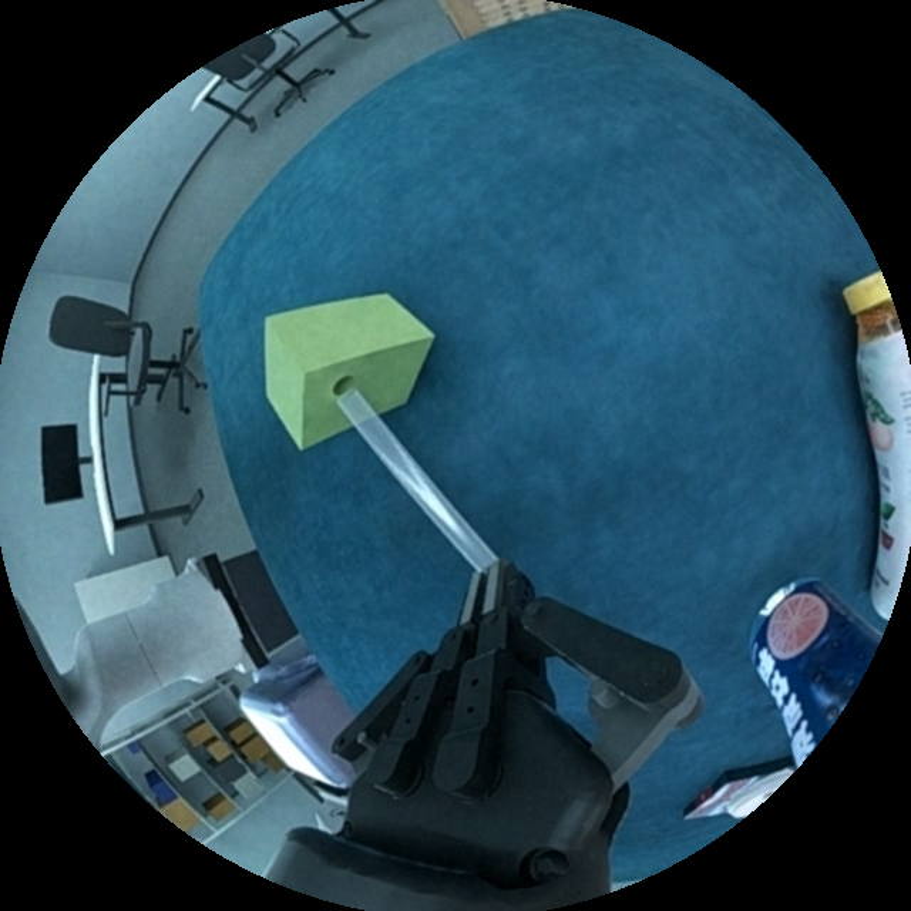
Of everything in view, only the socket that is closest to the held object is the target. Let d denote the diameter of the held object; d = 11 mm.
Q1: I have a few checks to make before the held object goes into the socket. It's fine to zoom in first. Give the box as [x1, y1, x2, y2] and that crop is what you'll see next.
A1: [280, 340, 430, 490]
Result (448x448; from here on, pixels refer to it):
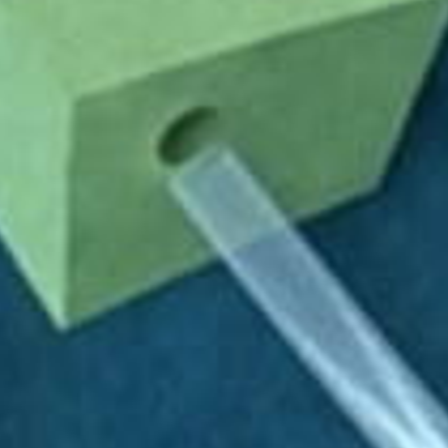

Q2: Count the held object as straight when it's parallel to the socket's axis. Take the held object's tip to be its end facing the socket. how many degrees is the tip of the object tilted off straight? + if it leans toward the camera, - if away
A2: +14°

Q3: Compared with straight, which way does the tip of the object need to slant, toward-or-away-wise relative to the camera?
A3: Away from the camera

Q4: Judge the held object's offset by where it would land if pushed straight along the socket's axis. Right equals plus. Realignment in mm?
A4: 2.0 mm

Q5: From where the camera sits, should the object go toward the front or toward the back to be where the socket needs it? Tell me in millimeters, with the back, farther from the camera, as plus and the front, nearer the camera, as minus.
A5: -3.3 mm

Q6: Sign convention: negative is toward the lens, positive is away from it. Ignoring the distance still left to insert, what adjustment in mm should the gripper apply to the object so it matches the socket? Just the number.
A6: -3.3
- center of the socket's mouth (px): [190, 136]
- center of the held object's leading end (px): [198, 166]
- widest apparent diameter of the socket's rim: 78 px
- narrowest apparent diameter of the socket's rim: 42 px
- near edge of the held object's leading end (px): [190, 157]
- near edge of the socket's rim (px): [176, 118]
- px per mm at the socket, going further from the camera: 3.6
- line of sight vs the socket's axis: 56°
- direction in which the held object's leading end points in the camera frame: [-0.64, -0.77, -0.03]
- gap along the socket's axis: 3.1 mm
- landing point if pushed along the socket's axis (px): [187, 153]
